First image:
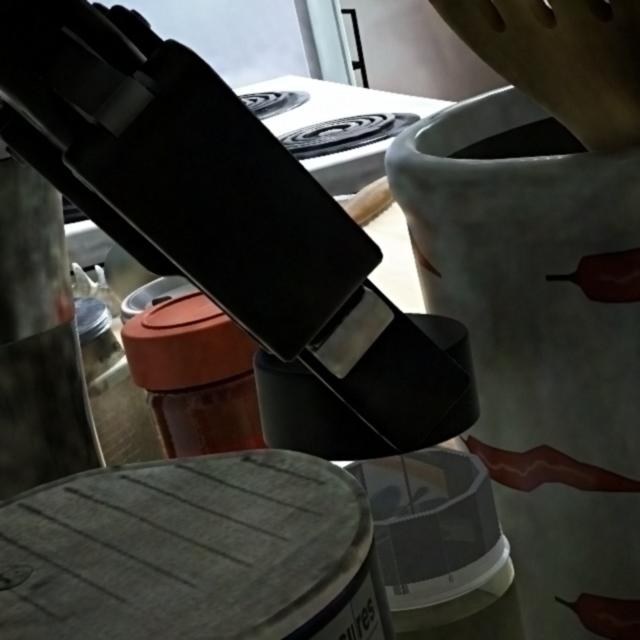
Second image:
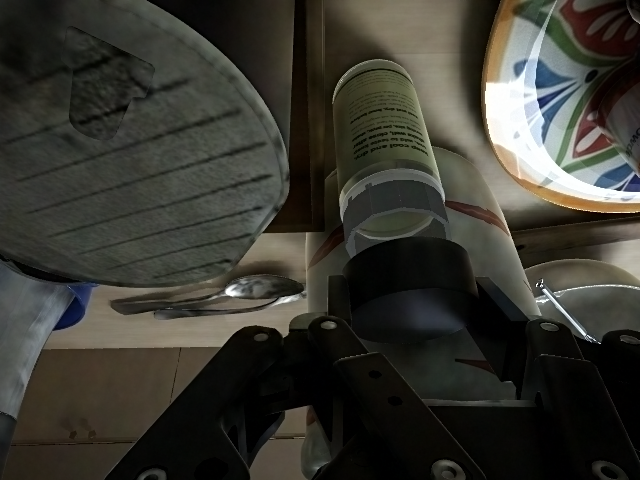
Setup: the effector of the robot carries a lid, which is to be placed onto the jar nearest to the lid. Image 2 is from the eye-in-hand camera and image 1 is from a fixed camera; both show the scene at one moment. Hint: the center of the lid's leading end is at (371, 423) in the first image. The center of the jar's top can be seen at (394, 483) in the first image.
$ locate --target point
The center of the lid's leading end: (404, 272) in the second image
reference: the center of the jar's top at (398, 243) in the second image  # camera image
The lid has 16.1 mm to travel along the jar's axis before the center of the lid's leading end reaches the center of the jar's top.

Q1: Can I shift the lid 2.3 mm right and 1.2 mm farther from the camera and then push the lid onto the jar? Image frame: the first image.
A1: No. Swing the lid's tail end 4° left, pivoting on its leading end. Then make that move, and guide it straight on.
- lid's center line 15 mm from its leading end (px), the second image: (410, 307)
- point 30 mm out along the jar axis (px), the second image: (409, 306)
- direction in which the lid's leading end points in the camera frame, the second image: [-0.03, -0.82, 0.57]
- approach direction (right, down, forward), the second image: [-0.02, -0.78, 0.63]
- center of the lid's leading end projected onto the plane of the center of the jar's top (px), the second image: (398, 240)
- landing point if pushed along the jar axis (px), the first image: (385, 487)

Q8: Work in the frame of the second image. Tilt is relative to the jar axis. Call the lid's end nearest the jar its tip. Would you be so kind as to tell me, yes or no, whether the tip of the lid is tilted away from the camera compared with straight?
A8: No

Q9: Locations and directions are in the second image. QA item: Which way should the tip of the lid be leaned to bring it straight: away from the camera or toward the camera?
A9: The tip should be leaned 4° away from the camera.
